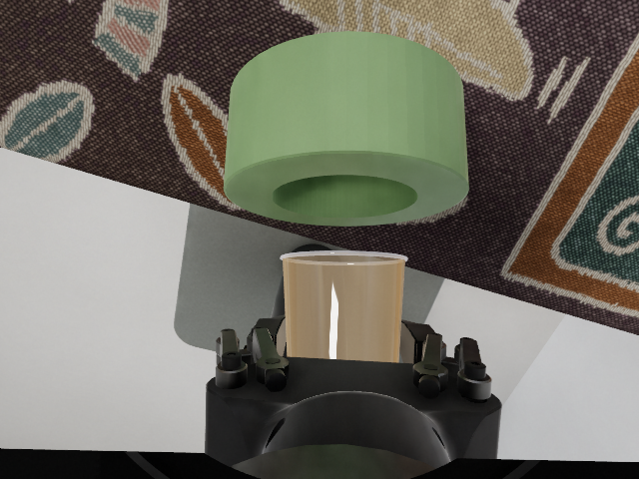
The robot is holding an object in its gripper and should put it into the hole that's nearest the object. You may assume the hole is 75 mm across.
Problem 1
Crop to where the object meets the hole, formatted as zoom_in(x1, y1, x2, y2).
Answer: zoom_in(220, 120, 470, 370)
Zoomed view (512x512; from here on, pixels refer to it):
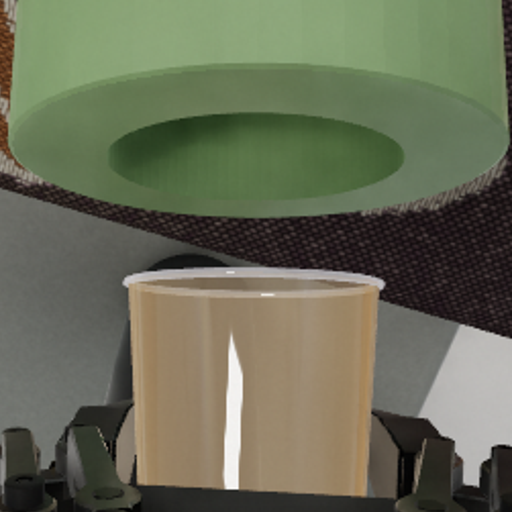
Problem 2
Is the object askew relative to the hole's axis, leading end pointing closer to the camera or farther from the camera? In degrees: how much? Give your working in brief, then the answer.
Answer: If it were straight, the object would be seen about 82° from end-on
It's seen about 85° from end-on
Its rear end leans 85 - 82 = 3° farther from the camera, so its leading end points closer to the camera
Answer: 3° closer
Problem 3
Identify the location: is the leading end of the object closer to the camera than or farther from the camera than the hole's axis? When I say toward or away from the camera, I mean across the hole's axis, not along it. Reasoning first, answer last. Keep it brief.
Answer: Leading end at (252, 280), hole at (253, 164)
Gap along the axis ≈ 26.4 mm
Pushed straight in, it lands at (253, 189)
Its miss has a component of 24.2 px farther from the camera
Scale that way ≈ 1.02 px/mm
Offset = 24.2 / 1.02 = 23.7 mm
Answer: farther
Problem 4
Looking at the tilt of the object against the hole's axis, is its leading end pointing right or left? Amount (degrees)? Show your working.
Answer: Leading end at (252, 280)
50 mm back along its center line: (250, 465)
If it were straight, that would be at (251, 466)
The difference has a component of 0.5 px left
At about 3.73 px/mm, that's 0.5 / 3.73 = 0.1 mm
Its rear end leans asin(0.1 / 50) = 0° that way
Answer: 0°
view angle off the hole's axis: 73°
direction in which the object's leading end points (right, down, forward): [0.02, -0.99, 0.14]
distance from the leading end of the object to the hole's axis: 23.8 mm
